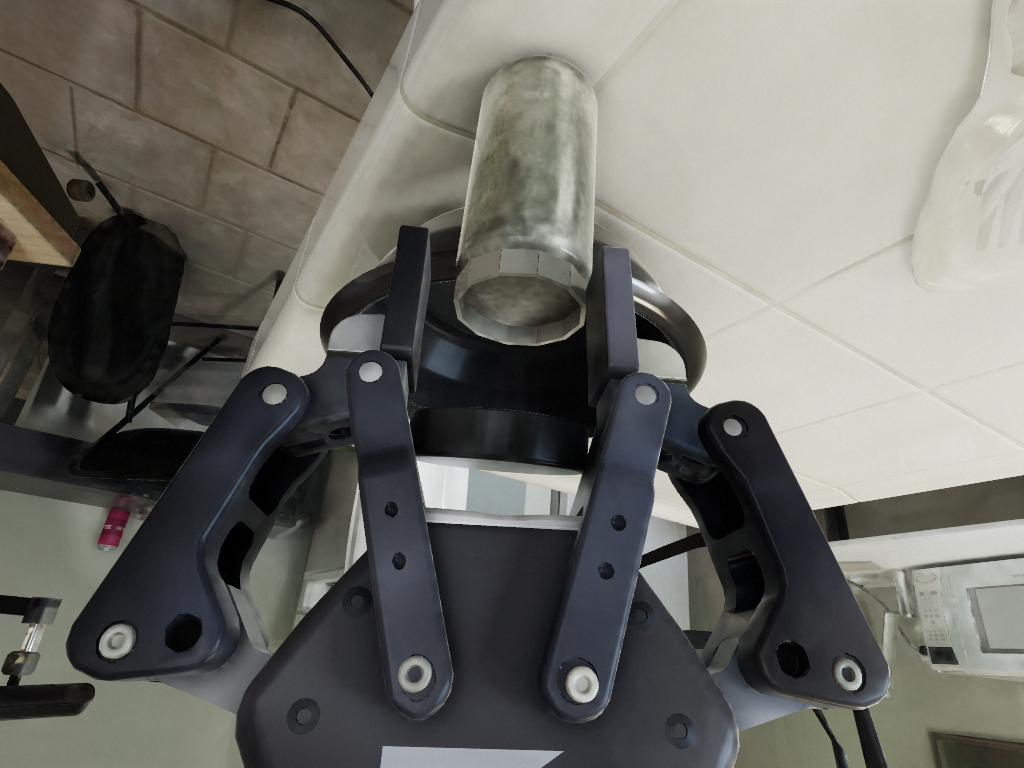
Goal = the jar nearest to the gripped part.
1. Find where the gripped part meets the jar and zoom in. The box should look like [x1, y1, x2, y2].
[340, 170, 720, 550]
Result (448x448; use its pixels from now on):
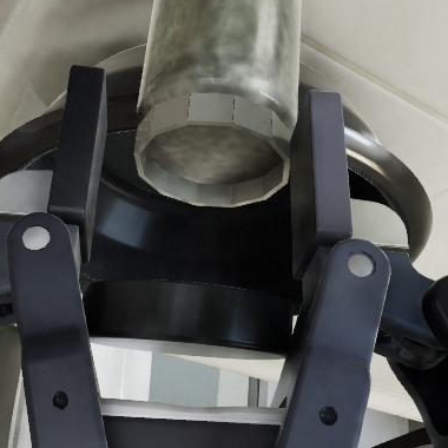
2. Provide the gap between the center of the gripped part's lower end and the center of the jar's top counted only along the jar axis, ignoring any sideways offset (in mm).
37 mm
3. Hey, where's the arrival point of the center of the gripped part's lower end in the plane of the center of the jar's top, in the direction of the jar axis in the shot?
(203,153)
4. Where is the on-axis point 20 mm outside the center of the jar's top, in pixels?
(205,241)
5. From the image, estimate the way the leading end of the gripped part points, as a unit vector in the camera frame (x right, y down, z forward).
[0.09, -0.98, 0.20]
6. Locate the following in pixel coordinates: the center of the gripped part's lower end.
(188,297)
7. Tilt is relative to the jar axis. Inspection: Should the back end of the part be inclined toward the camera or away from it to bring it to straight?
The back end should be inclined 14° toward the camera.
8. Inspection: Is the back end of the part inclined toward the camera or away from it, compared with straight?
The back end is inclined 14° away from the camera.
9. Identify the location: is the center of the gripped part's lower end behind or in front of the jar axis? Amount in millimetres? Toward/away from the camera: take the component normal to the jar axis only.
in front, 6 mm
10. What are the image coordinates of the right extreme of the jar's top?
(290,175)
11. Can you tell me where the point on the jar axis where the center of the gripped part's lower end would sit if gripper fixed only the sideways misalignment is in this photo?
(199,309)
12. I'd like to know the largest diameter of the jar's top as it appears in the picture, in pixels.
156 px
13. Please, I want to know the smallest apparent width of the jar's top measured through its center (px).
85 px
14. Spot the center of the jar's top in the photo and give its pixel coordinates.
(212,168)
